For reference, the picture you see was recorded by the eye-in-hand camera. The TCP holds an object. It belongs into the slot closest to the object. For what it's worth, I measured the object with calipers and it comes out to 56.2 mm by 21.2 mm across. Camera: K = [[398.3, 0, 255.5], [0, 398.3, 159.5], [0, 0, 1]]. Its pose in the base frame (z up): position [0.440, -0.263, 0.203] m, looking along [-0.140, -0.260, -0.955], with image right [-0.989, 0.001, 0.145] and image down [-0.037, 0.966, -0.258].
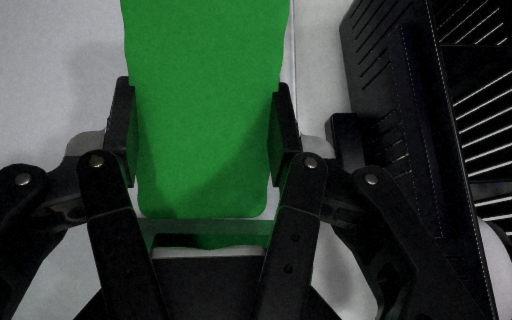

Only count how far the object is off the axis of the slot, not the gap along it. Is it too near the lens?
No

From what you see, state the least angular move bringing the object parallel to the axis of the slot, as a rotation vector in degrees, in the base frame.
[14, -1, -1]

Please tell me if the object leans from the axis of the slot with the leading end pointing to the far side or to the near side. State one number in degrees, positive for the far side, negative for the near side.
14

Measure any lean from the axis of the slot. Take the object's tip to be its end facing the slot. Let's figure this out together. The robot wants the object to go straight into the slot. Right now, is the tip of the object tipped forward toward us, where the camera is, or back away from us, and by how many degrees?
Back away from us, 14 degrees.

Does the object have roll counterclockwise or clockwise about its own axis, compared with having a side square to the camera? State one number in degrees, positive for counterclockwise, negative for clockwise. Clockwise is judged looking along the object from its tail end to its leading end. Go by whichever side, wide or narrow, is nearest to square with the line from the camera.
1

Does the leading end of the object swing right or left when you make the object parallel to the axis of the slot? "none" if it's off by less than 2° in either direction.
none

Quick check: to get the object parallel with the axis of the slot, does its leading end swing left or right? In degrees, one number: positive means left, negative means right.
1

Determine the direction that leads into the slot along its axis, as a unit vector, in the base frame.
[0.00, 0.85, -0.53]

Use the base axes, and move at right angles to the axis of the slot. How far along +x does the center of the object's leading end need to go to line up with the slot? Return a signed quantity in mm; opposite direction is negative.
-6
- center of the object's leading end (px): (203, 205)
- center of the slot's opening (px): (214, 245)
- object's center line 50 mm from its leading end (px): (205, 107)
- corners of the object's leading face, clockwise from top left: (151, 192), (253, 192), (258, 219), (146, 220)
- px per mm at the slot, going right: 2.1
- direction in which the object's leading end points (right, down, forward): [-0.08, 0.85, 0.52]
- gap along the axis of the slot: 17 mm
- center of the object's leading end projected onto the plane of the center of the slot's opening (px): (202, 238)
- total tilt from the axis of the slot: 15°
